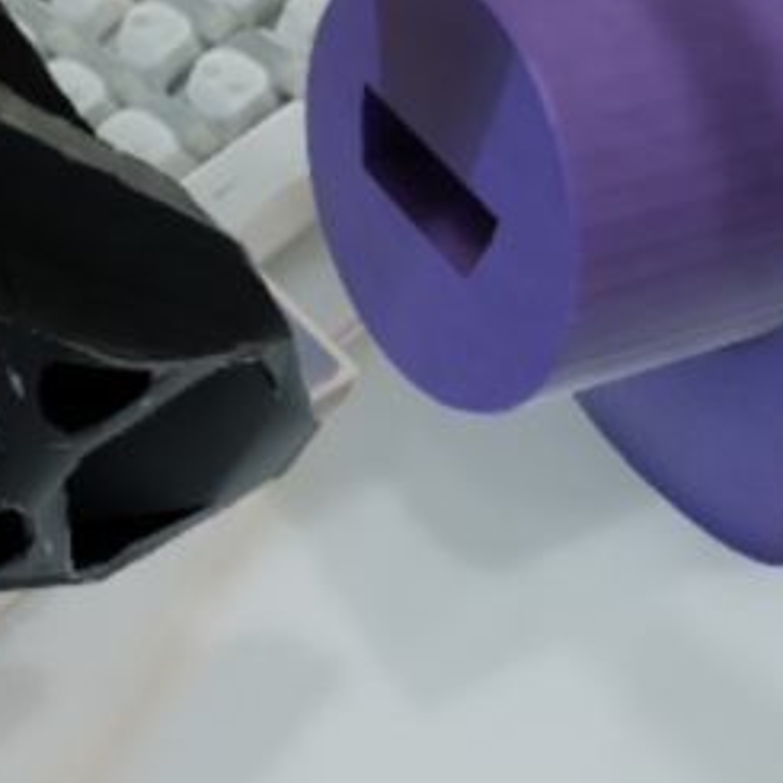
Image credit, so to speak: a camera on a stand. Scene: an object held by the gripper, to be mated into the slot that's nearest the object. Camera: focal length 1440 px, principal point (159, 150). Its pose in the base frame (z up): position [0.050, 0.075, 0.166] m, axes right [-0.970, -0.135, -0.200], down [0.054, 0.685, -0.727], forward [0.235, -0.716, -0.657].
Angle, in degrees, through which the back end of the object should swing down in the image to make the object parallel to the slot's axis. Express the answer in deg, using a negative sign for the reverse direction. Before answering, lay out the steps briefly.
Leading end at (279, 318)
10 mm back along its center line: (183, 373)
If it were straight, that would be at (175, 346)
The difference has a component of 28.7 px down in the image
At about 11.96 px/mm, that's 28.7 / 11.96 = 2.4 mm
Its back end leans asin(2.4 / 10) = 14° that way, so its leading end points up in the image
=> -14
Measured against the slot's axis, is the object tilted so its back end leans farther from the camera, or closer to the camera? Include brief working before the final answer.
If it were straight, the object would be seen about 66° from end-on
It's seen about 70° from end-on
Its back end leans 70 - 66 = 4° farther from the camera, so its leading end points closer to the camera
=> Farther
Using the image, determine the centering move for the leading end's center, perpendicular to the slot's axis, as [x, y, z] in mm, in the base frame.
[7.6, -11.5, -0.9]
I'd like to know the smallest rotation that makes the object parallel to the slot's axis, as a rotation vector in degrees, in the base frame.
[8, -9, -7]
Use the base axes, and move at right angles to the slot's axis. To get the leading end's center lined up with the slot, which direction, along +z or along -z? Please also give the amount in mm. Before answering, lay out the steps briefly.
Move down in the image ≈ -9.0 mm, along [-0.20, 0.70, -0.69]
Move farther from the camera ≈ 10.5 mm, along [0.55, -0.50, -0.67]
z: -9.0 × -0.69 + 10.5 × -0.67 = -0.8 mm
=> 0.8 mm -z
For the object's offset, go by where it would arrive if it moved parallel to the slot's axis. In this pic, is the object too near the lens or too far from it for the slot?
Too near
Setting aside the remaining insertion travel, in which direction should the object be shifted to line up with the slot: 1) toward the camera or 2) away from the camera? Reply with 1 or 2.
2
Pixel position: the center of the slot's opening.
(419, 184)
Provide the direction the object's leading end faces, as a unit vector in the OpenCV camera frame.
[0.84, -0.42, 0.33]
